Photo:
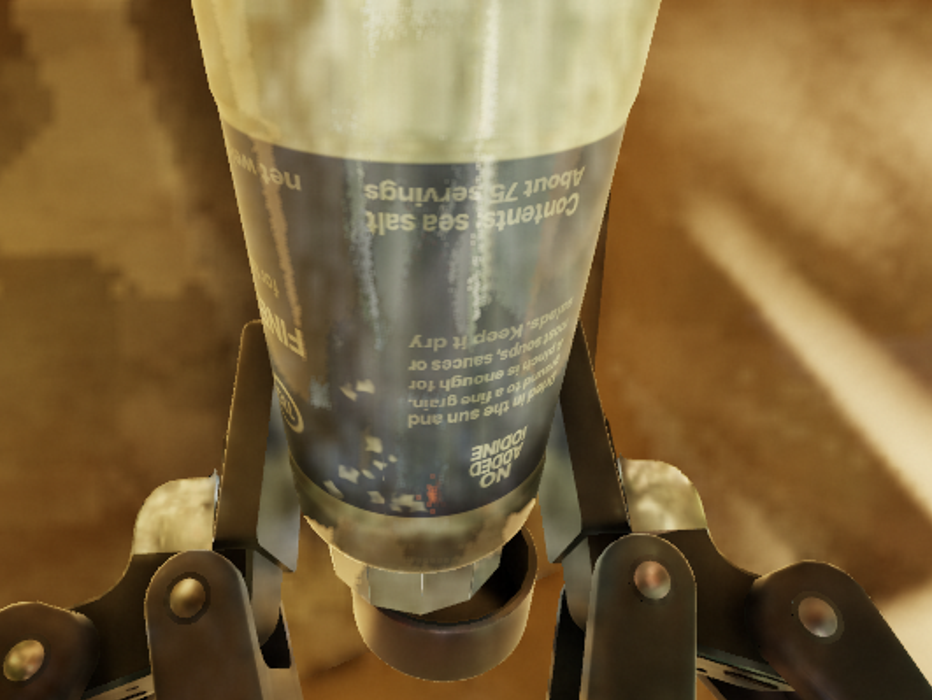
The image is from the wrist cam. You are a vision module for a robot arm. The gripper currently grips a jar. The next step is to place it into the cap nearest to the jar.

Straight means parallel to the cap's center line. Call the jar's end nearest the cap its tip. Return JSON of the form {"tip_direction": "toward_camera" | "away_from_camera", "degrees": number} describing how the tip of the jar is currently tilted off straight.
{"tip_direction": "away_from_camera", "degrees": 8}
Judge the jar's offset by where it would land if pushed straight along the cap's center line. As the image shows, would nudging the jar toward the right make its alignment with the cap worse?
No
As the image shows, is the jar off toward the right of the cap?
No
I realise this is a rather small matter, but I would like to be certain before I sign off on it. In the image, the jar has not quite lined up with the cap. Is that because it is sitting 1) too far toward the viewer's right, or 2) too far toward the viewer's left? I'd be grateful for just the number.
2
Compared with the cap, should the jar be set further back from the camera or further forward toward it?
Further back
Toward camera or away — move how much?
4.0 mm away from the camera.
